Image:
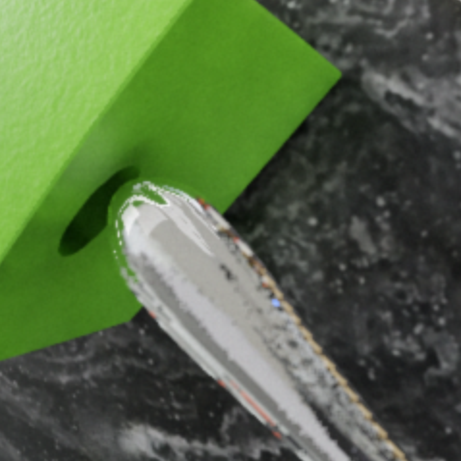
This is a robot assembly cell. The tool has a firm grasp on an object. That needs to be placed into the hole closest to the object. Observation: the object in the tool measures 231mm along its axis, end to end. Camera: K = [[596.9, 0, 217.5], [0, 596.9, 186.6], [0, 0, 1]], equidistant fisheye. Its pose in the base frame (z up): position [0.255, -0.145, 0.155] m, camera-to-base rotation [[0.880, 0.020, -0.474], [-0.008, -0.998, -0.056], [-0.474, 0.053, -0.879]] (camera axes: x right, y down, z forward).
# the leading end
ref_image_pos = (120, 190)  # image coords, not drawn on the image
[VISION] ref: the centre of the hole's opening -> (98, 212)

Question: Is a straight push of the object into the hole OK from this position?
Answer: No. Shift the object 5.8 mm to the left and 7.1 mm away from the viewer. Then push it straight in.
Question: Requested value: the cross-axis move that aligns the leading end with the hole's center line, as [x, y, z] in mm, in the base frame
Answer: [-5.8, -6.5, -3.0]
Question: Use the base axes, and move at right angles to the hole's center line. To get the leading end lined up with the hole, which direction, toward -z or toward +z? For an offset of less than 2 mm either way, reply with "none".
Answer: -z
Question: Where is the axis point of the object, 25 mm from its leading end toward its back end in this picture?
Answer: (210, 292)
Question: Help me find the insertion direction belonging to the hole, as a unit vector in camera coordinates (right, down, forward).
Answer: [-0.66, -0.68, 0.32]
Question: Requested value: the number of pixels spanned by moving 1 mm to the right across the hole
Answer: 5.2
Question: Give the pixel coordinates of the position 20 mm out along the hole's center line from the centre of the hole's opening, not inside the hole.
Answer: (163, 289)
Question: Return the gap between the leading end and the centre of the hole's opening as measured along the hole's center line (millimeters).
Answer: 2.8
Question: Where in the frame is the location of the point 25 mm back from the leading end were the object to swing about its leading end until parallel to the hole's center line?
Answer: (211, 292)
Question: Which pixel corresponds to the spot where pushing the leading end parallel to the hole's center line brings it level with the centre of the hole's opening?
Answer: (111, 180)
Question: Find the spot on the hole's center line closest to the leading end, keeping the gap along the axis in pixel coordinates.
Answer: (106, 222)
